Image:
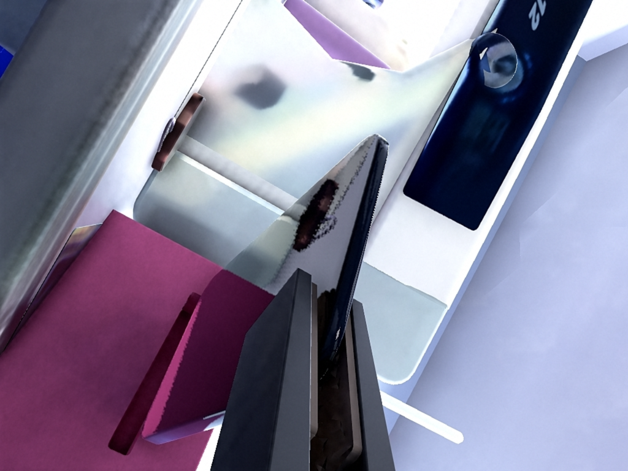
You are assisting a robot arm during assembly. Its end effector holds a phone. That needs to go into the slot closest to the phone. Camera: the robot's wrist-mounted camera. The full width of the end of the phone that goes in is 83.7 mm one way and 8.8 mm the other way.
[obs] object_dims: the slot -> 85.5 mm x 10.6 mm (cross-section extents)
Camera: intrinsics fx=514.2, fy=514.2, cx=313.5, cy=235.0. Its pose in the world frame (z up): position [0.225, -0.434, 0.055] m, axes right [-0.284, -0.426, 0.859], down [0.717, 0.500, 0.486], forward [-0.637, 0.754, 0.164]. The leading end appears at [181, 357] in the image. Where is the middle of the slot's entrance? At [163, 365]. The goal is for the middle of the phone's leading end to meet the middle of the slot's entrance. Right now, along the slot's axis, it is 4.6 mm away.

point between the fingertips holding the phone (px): [303, 321]
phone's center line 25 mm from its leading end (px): [198, 346]
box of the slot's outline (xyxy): [106, 290, 209, 457]
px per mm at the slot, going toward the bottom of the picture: 2.0
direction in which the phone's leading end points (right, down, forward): [-0.50, 0.40, 0.77]
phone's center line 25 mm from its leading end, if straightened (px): [194, 340]
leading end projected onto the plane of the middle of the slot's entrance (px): [179, 360]

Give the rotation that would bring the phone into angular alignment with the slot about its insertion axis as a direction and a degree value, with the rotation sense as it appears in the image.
clockwise 3.8 deg

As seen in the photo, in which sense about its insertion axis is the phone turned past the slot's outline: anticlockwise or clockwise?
anticlockwise

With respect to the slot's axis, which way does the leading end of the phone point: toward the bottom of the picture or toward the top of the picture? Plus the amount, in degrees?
up, 5.6°

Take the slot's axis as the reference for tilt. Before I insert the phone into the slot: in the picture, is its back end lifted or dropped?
Dropped

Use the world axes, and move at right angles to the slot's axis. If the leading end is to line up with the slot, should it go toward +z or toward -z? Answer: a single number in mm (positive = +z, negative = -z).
-5.8

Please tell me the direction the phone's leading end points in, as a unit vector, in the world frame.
[-0.07, 0.99, -0.11]

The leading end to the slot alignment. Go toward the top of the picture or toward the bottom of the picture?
down

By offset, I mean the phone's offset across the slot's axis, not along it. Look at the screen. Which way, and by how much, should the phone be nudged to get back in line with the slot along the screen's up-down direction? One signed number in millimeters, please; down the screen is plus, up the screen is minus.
+3.3 mm

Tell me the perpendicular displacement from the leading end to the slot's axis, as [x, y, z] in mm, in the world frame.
[5.4, 0.0, -5.8]
